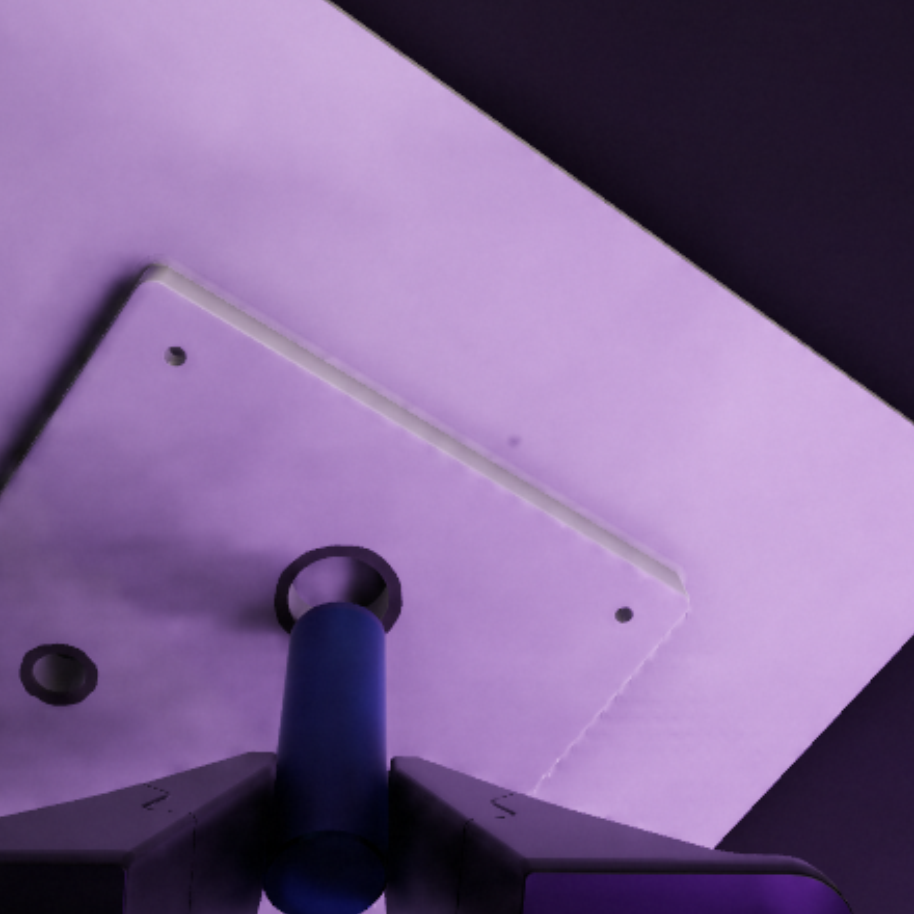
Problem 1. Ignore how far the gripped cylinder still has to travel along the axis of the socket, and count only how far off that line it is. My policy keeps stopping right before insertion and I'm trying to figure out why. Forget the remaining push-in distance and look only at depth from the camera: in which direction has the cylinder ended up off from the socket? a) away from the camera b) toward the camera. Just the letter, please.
a
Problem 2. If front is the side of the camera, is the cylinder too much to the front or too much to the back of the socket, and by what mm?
Too much to the back, 2.6 mm.
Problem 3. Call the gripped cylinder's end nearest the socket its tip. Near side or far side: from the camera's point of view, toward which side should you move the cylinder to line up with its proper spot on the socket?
Near side
